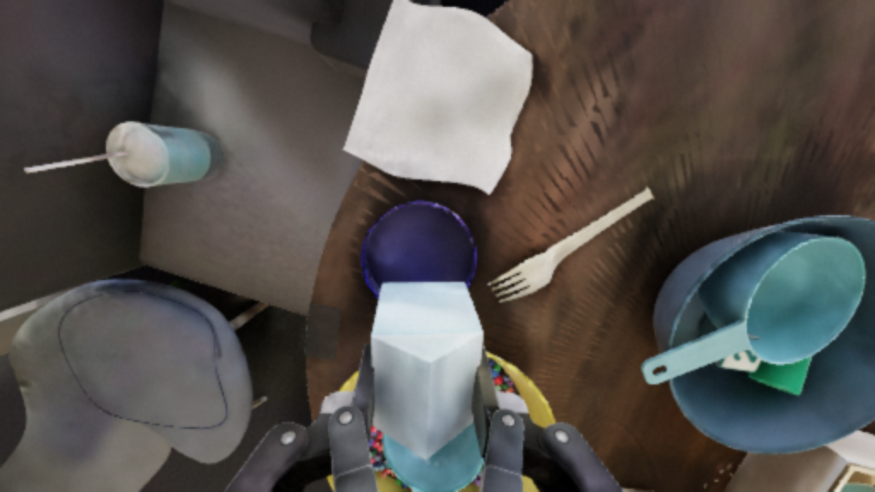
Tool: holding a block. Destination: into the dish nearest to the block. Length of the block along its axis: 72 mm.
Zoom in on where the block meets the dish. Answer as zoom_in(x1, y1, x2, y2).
zoom_in(240, 122, 610, 492)
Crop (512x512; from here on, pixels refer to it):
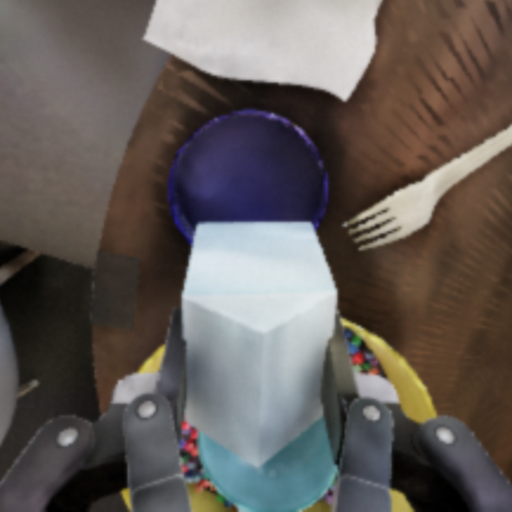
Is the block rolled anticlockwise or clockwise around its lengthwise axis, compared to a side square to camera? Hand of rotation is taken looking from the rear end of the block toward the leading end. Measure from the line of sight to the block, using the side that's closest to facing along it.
clockwise
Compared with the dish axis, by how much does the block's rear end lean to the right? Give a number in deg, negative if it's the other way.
7
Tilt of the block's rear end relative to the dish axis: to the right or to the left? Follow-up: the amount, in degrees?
right, 7°
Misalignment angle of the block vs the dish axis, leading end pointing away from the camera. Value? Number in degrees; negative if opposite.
-5
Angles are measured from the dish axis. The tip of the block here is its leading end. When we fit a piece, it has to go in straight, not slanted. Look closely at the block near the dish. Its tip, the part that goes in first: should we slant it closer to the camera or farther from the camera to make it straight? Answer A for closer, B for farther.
B
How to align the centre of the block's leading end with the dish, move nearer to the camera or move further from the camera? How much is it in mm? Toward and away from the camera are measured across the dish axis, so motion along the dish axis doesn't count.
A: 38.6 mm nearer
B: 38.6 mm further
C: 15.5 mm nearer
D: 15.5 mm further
C
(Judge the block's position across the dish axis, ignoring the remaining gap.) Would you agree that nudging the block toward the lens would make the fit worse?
No
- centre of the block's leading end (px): [253, 274]
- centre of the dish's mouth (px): [247, 193]
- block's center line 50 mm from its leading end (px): [261, 353]
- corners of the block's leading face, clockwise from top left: [196, 221], [311, 221], [304, 322], [197, 324]
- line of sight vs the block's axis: 31°
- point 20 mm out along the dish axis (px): [245, 203]
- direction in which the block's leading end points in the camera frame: [-0.10, -0.33, 0.94]
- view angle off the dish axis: 16°
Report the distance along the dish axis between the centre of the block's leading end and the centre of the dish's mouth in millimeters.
Hard to tell at this size: probably 62 to 90 mm. A closer look would help.
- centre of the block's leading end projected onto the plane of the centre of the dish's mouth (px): [259, 221]
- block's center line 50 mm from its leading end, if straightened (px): [244, 341]
